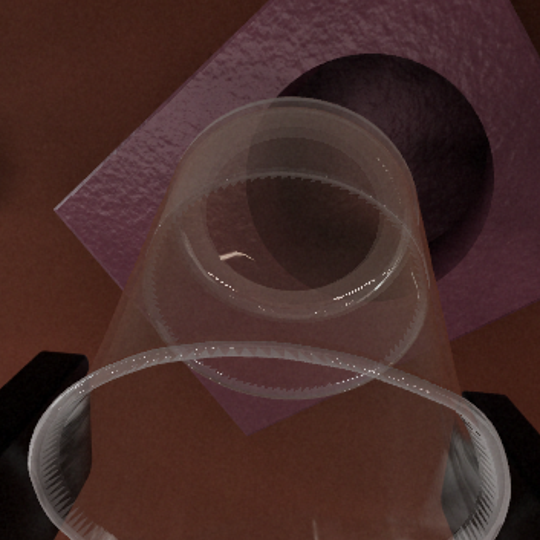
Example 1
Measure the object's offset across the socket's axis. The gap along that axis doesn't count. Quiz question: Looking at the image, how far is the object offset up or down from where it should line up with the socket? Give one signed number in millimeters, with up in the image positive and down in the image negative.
-4.5 mm
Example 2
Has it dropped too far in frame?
Yes
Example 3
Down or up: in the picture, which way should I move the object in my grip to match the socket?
up
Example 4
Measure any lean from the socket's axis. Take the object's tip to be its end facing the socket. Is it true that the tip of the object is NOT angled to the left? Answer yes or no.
no
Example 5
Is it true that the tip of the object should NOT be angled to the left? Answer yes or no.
yes
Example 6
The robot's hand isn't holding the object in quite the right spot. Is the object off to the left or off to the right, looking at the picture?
It's off to the left.
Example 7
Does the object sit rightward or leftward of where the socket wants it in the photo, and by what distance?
Leftward, 13.8 mm
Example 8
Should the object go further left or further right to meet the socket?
right
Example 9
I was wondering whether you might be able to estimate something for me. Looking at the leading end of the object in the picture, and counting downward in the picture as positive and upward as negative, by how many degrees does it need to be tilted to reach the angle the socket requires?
+12.1°
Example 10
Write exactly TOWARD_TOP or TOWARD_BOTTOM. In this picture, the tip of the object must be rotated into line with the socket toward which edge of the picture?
TOWARD_BOTTOM
